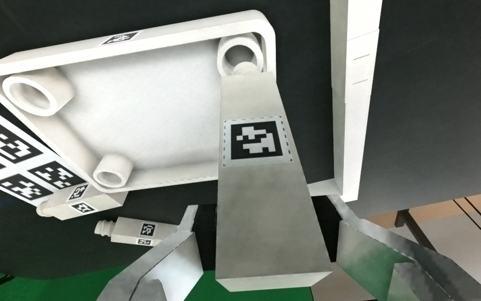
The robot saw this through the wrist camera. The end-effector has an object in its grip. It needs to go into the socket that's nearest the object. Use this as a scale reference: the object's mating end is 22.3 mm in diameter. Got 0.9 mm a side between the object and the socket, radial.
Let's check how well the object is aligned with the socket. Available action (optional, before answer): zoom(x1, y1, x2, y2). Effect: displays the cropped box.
zoom(180, 0, 330, 150)
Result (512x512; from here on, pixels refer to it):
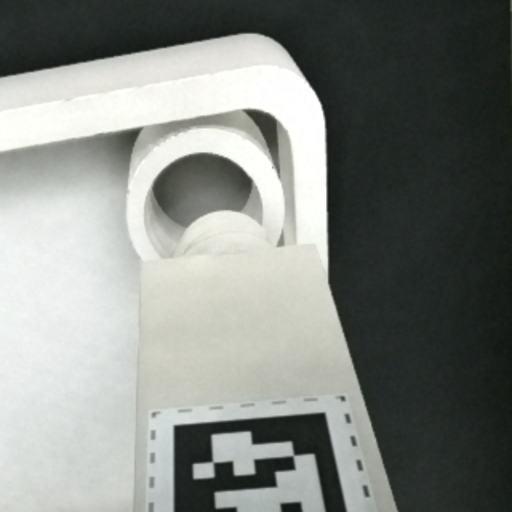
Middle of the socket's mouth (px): (203, 217)
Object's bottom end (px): (223, 255)
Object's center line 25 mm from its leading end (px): (232, 324)
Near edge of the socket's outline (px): (194, 153)
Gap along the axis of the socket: 2.5 mm
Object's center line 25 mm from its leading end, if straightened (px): (232, 312)
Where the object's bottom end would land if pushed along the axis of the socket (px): (222, 250)
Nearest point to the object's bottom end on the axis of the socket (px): (204, 221)
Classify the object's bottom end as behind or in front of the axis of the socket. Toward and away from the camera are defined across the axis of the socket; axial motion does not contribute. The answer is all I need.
Behind
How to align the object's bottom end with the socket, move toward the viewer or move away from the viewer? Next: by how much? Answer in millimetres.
Toward, 7.5 mm
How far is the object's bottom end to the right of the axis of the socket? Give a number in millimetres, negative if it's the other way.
3.0
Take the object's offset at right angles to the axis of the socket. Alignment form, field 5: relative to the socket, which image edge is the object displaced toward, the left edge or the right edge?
Right edge
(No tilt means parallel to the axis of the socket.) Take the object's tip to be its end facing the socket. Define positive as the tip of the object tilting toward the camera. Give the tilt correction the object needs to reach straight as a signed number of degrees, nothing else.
-6
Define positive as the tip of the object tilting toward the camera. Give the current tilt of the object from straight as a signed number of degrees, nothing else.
6
